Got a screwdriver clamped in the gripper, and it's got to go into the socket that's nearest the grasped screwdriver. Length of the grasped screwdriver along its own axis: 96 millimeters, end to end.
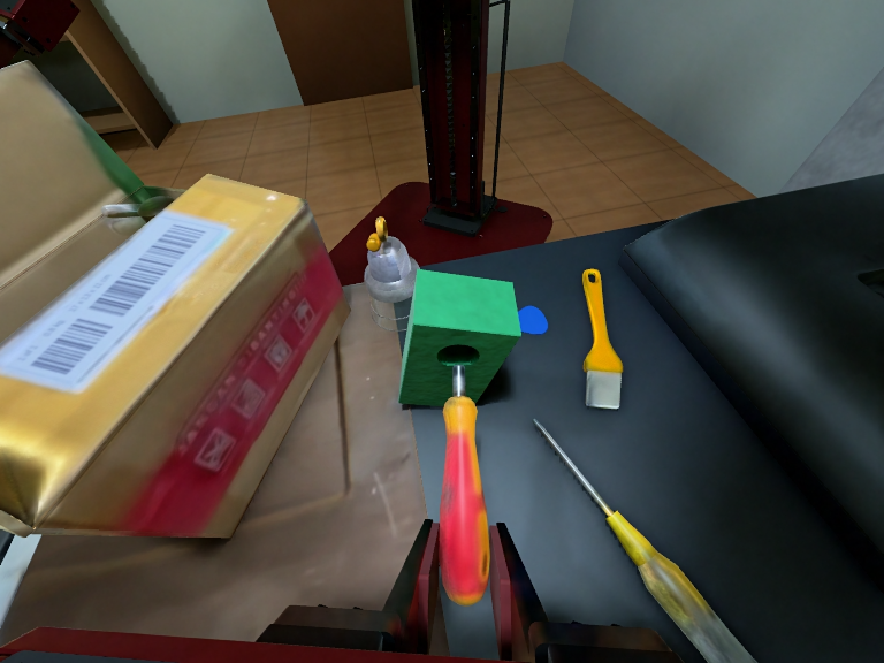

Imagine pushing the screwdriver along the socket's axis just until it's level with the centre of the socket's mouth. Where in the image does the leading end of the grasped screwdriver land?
(458,354)

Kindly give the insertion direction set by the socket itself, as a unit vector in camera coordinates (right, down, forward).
[0.01, -0.81, 0.58]

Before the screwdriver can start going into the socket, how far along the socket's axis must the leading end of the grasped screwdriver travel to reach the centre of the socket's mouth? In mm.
6.9 mm

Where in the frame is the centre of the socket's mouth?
(458,356)

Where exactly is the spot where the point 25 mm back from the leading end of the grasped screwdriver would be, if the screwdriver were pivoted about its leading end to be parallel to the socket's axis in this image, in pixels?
(459,413)

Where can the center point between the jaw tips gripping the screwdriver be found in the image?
(464,554)

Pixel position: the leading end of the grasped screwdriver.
(458,366)

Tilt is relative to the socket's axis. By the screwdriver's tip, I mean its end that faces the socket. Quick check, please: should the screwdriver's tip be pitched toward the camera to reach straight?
No

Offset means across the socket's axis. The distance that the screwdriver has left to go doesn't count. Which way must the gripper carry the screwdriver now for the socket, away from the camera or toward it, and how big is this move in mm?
Away from the camera, 2.2 mm.
